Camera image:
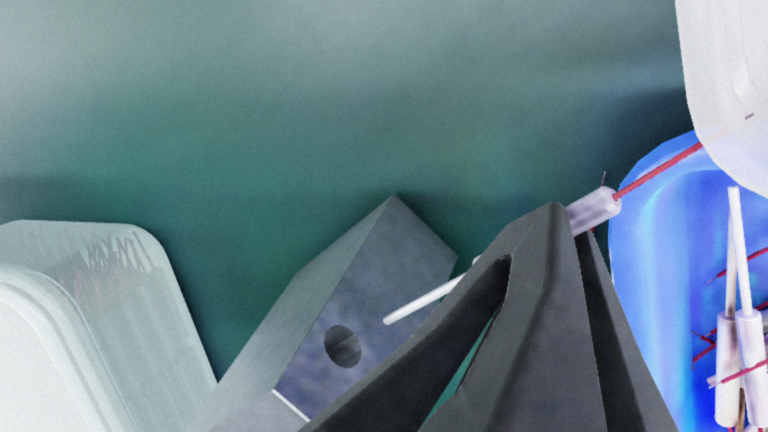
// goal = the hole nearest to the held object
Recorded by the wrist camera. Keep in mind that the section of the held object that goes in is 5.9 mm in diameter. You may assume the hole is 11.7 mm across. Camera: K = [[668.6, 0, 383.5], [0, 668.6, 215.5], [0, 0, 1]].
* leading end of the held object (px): [385, 321]
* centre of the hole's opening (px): [342, 346]
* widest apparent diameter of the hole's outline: 46 px
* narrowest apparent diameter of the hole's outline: 34 px
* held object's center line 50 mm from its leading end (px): [525, 244]
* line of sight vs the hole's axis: 43 degrees
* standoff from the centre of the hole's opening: 8.5 mm
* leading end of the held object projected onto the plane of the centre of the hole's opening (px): [366, 333]
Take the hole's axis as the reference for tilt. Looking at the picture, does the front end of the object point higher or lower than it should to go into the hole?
higher
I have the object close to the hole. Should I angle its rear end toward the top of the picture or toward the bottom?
Top
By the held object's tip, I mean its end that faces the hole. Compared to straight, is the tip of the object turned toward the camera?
No
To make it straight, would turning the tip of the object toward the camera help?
Yes
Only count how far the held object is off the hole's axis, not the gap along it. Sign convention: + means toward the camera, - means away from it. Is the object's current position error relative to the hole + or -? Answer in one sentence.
The error is -.
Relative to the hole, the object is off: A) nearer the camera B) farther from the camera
B
